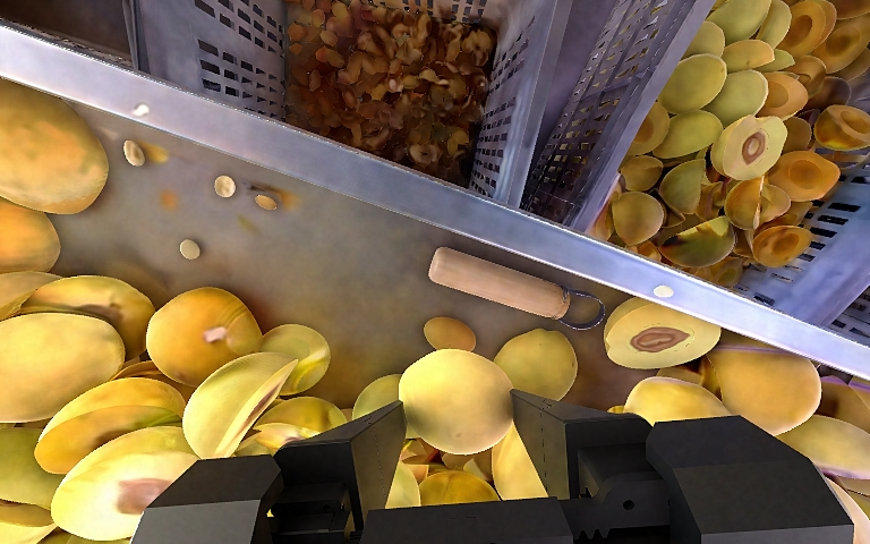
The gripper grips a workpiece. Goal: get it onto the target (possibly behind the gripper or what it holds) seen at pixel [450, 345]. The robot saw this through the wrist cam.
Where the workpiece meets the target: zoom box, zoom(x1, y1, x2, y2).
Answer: zoom(350, 300, 560, 510)
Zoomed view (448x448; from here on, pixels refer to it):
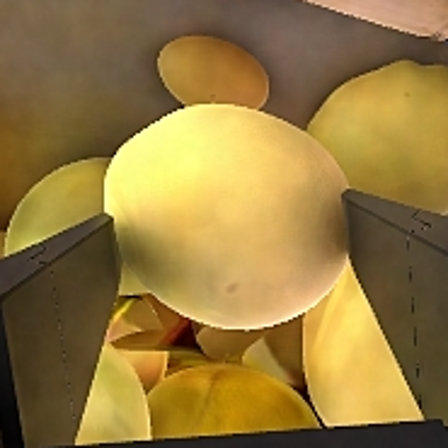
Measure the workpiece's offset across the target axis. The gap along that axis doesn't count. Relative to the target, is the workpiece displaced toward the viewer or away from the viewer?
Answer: Away from the viewer
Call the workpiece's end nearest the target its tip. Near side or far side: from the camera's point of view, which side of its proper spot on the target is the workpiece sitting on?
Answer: Far side
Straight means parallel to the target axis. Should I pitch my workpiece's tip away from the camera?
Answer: No.
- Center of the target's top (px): [215, 97]
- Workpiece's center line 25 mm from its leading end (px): [237, 277]
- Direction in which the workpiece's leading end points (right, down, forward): [-0.01, -0.31, 0.95]
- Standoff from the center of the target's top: 43.2 mm
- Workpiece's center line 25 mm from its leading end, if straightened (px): [238, 283]
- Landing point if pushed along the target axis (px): [218, 107]
